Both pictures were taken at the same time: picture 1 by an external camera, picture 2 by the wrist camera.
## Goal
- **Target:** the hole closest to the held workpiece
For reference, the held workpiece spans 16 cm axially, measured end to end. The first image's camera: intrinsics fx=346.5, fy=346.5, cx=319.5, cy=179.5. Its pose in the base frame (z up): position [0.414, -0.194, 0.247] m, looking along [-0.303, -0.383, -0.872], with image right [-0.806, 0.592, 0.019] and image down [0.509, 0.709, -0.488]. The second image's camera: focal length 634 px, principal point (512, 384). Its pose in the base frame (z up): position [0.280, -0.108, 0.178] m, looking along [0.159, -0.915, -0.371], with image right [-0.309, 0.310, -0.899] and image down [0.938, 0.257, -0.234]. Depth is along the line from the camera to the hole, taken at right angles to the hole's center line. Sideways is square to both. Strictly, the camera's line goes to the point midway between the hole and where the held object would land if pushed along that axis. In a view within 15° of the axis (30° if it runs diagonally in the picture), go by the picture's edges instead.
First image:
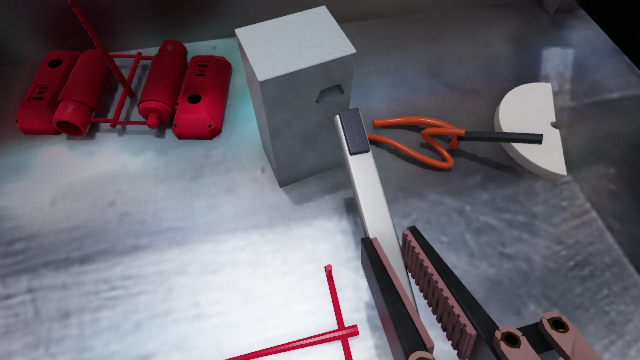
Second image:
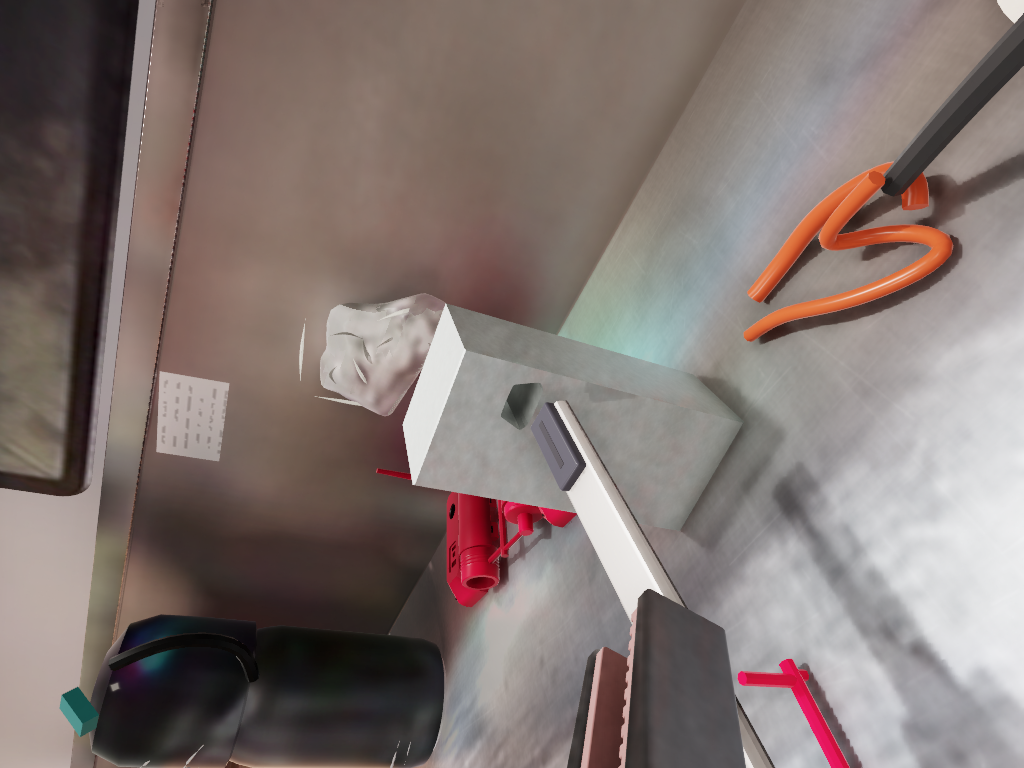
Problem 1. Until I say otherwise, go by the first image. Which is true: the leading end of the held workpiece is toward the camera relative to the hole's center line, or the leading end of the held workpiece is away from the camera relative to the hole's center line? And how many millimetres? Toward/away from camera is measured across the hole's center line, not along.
Away, 5 mm

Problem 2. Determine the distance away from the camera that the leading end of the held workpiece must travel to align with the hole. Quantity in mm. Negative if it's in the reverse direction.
-5

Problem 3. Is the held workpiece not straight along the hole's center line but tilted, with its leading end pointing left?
No

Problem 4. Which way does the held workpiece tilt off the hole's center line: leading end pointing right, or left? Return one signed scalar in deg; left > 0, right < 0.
-13

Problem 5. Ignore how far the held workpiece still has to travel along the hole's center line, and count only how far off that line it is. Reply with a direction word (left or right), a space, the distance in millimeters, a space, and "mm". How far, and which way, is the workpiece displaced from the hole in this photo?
right 3 mm

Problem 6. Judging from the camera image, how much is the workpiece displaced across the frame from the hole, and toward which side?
3 mm toward the right

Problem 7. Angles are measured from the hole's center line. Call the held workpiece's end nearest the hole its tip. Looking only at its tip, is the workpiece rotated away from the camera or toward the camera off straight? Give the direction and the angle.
Toward the camera, 5°

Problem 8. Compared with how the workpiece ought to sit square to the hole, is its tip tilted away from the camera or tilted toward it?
Toward it
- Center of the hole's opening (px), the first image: (330, 93)
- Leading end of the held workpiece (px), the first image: (346, 112)
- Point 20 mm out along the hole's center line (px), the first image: (344, 118)
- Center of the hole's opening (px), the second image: (521, 404)
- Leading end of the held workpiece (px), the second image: (547, 416)
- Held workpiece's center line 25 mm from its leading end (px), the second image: (576, 472)
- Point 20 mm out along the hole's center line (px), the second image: (536, 435)
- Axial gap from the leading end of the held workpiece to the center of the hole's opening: 14 mm
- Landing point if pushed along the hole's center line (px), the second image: (536, 395)
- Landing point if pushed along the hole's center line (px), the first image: (336, 95)
